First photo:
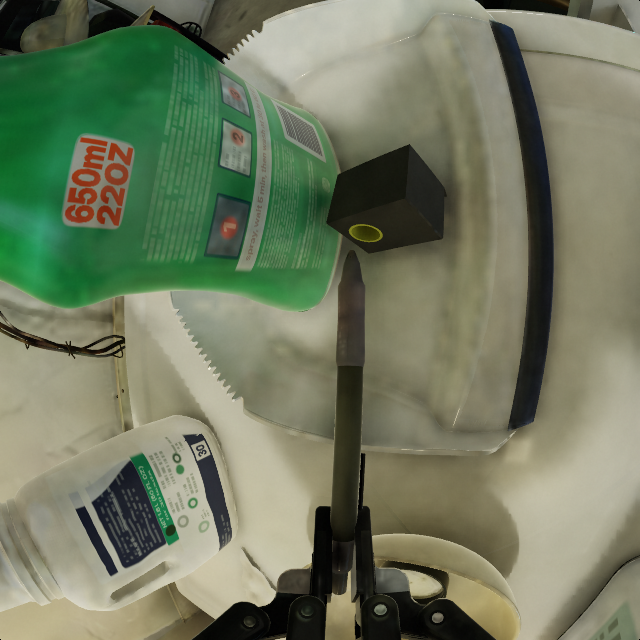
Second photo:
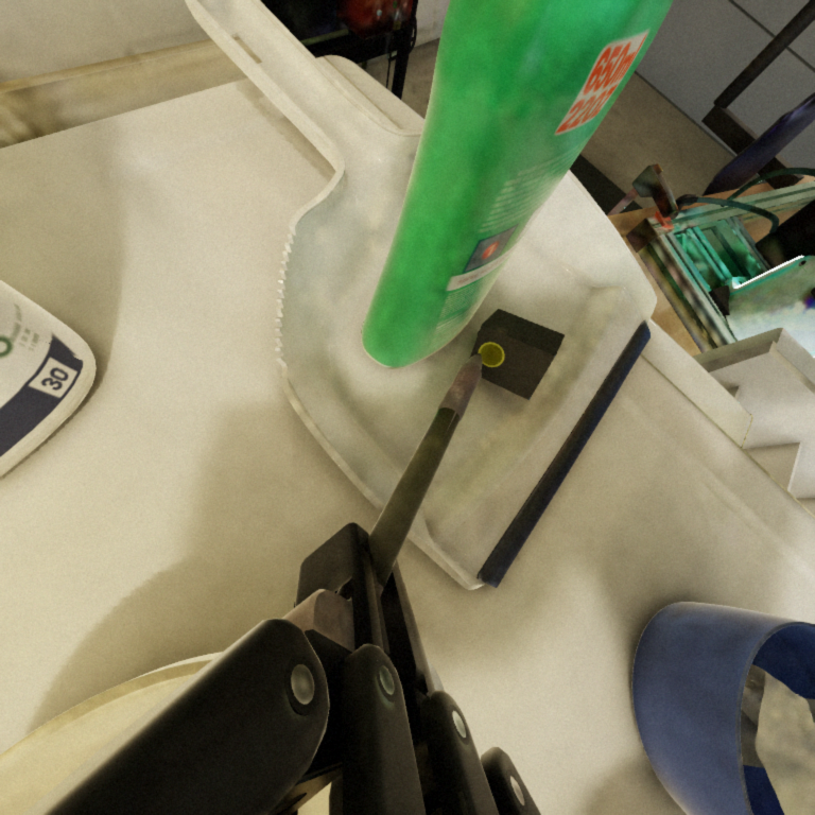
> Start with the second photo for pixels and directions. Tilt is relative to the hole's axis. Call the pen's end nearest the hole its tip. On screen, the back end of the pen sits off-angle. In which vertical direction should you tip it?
Up
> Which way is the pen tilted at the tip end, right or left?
Left
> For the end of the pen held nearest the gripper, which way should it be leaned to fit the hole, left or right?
left
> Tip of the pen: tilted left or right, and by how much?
Left by 6.1°
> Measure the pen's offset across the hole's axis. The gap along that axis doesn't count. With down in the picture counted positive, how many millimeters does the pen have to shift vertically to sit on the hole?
3 mm
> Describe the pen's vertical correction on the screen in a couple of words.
Move it down
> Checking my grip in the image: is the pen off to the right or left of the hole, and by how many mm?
Left, 4 mm
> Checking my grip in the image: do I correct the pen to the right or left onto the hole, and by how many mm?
Right, 4 mm
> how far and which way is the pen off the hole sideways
4 mm left
